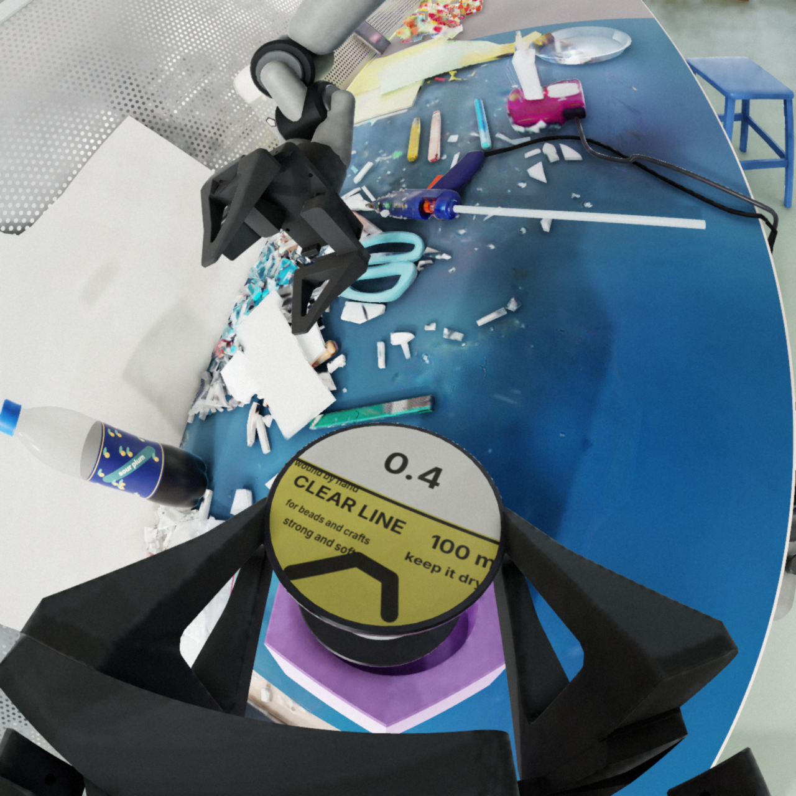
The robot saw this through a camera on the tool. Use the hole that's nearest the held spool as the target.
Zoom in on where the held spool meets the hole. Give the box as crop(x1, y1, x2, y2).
crop(280, 450, 620, 790)
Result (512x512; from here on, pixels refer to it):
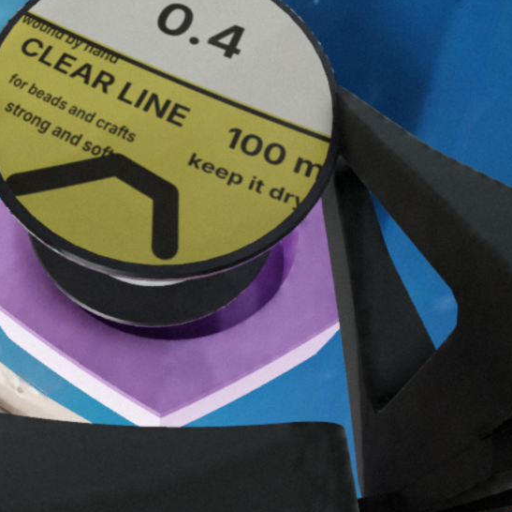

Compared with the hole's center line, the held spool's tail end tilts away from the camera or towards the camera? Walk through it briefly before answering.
If it were straight, the held spool would be seen about 29° from end-on
It's seen about 19° from end-on
Its tail end leans 29 - 19 = 10° towards the camera, so its leading end points away from the camera
Answer: towards

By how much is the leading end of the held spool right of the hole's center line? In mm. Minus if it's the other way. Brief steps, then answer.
Leading end at x=151, y=206, hole at x=170, y=219
Gap along the axis ≈ 7.5 mm
Pushed straight in, it lands at x=151, y=218
Its miss has a component of 18.8 px left
Scale that way ≈ 3.56 px/mm
Offset = 18.8 / 3.56 = 5.3 mm
Answer: -5.3

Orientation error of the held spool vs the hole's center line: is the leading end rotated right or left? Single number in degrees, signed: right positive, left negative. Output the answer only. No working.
-1
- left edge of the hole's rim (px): x=42, y=209
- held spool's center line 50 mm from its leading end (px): x=157, y=126
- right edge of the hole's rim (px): x=298, y=220
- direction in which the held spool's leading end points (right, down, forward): [-0.06, 0.73, 0.68]
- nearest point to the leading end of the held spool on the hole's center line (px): x=171, y=206
